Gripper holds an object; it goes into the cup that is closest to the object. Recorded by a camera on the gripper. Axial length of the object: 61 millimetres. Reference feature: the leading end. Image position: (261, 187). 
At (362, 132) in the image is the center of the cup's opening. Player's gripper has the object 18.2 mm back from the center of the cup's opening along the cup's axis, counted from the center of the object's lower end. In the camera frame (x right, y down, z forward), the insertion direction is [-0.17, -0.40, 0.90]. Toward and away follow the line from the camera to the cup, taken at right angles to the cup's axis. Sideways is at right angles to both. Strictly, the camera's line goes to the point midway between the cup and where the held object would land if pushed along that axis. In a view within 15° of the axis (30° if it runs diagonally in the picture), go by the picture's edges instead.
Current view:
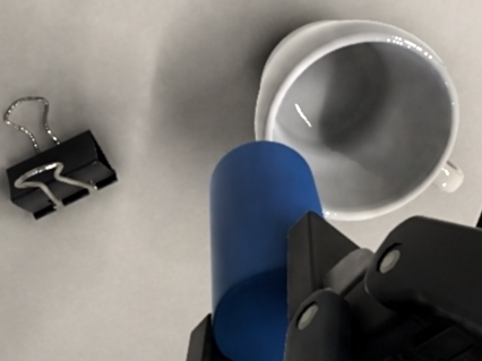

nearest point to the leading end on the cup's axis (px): (382, 157)
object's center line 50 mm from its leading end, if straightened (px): (306, 289)
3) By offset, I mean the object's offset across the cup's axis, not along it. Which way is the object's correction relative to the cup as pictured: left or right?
Right
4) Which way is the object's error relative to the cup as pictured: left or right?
Left
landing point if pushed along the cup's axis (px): (249, 159)
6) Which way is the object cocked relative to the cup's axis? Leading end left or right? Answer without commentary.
right
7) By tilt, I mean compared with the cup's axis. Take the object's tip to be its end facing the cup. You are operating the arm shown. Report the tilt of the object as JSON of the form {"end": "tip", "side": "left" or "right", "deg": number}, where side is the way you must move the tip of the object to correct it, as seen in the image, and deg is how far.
{"end": "tip", "side": "left", "deg": 7}
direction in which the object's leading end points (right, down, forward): [-0.04, -0.43, 0.90]
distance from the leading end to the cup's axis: 35.4 mm
